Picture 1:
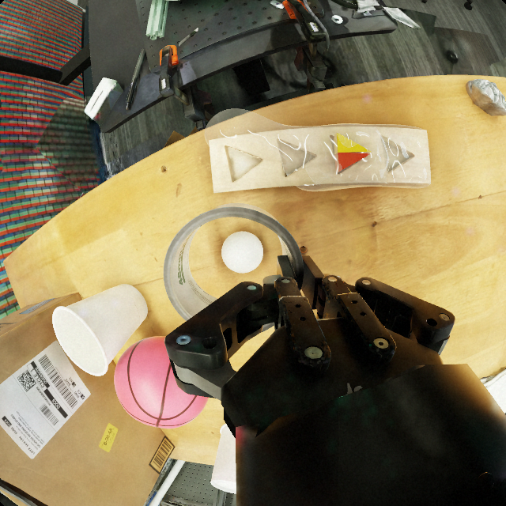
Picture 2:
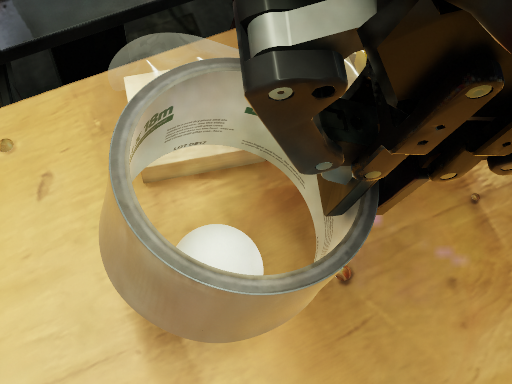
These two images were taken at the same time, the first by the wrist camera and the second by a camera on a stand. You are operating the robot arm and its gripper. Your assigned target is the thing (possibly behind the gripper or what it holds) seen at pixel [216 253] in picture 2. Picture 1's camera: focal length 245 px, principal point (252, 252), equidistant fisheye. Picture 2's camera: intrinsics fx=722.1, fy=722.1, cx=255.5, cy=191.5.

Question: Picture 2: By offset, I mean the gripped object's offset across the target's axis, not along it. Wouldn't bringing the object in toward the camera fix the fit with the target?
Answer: Yes
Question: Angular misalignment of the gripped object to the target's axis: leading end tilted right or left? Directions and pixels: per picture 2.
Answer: left
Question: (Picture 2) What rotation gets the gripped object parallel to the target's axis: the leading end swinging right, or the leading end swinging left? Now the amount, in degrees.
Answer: 12° right
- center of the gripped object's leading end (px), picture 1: (234, 257)
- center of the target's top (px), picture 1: (237, 257)
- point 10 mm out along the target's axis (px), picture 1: (234, 261)
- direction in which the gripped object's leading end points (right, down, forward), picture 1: [-0.02, -0.24, 0.97]
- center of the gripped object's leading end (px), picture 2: (217, 228)
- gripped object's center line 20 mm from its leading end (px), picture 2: (228, 203)
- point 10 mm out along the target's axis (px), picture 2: (215, 243)
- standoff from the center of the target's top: 14 mm
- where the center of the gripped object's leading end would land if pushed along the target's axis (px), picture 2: (217, 243)
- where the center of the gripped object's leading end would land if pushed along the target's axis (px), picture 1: (238, 253)
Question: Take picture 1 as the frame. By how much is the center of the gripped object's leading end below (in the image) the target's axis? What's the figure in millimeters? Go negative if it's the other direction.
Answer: -4
